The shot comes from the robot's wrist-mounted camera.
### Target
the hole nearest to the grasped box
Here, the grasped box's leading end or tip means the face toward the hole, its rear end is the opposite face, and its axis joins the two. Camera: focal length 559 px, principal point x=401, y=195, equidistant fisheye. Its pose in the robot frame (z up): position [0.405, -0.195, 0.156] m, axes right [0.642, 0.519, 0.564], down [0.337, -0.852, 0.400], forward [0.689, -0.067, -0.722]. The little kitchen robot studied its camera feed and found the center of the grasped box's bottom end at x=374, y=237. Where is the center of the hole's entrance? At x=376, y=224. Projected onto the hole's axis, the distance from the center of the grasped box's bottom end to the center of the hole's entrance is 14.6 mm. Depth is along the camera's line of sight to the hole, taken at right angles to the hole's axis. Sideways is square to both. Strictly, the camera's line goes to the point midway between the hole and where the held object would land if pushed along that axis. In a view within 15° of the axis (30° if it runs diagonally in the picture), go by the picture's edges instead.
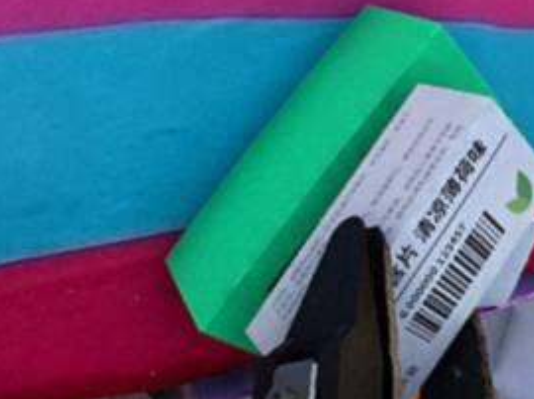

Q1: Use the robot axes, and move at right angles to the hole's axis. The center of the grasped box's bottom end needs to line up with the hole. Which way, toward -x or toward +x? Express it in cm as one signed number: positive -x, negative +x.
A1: -1.18
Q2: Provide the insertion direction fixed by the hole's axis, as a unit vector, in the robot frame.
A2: [0.00, 0.00, -1.00]
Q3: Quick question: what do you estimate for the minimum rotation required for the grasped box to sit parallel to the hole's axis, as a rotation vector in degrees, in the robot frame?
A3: [7, 4, 0]
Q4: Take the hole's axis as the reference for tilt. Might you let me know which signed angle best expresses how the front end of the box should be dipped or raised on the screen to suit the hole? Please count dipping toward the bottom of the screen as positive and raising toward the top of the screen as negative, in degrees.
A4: -6°
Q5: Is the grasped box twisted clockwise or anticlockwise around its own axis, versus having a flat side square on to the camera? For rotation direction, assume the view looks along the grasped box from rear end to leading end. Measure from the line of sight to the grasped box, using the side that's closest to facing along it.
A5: Clockwise
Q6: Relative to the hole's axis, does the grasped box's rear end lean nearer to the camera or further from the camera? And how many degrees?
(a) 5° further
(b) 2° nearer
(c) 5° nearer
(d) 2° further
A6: c
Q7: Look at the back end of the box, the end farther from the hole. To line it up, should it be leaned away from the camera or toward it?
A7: Away
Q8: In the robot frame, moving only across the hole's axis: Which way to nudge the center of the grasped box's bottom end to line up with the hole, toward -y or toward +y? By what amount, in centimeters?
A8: +y, 0.07 cm
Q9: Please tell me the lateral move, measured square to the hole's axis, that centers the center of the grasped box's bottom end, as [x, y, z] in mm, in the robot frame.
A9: [11.8, 0.7, 0.0]
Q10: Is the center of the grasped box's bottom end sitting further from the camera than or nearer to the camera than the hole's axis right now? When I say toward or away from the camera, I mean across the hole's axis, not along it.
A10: Nearer
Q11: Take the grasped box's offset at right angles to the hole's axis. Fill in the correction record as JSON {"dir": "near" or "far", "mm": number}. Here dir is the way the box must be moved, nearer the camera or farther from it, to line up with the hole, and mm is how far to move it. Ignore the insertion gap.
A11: {"dir": "far", "mm": 11.4}
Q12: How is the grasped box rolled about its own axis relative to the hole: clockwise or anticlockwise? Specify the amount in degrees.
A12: Clockwise, 1°
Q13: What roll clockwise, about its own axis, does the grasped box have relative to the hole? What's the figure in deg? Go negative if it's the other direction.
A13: 1
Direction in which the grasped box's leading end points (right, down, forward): [-0.58, -0.27, 0.77]
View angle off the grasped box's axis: 39°
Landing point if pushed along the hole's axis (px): x=346, y=212
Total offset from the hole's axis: 1.18 cm
